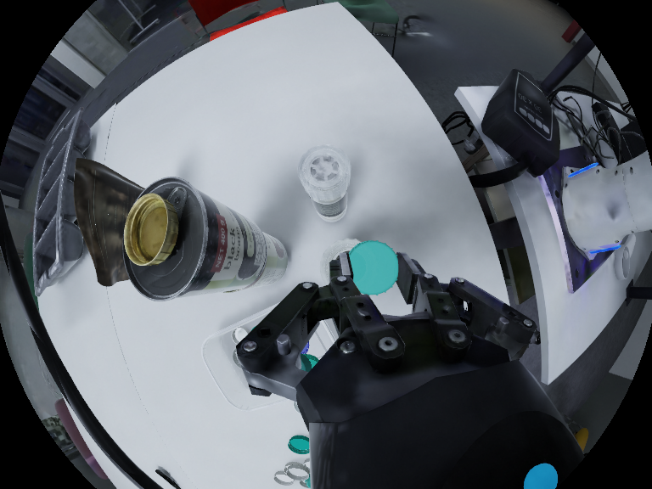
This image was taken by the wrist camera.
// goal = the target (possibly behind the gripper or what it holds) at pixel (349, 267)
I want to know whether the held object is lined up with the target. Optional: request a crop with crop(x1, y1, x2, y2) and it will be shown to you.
crop(310, 170, 490, 350)
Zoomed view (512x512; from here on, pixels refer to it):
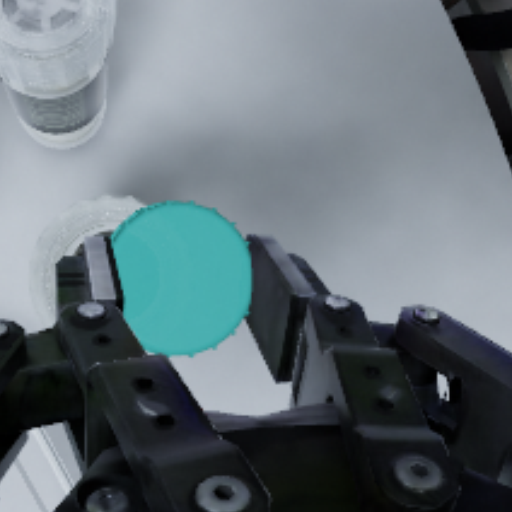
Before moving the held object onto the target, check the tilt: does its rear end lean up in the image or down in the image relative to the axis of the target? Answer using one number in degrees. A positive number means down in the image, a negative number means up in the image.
2
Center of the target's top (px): (112,277)
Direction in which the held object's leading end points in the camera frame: [0.02, 0.09, 1.00]
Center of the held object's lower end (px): (173,278)
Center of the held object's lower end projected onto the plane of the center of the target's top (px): (169,279)
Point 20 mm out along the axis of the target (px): (113,276)
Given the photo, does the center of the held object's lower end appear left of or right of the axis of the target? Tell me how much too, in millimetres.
Right, 16.1 mm
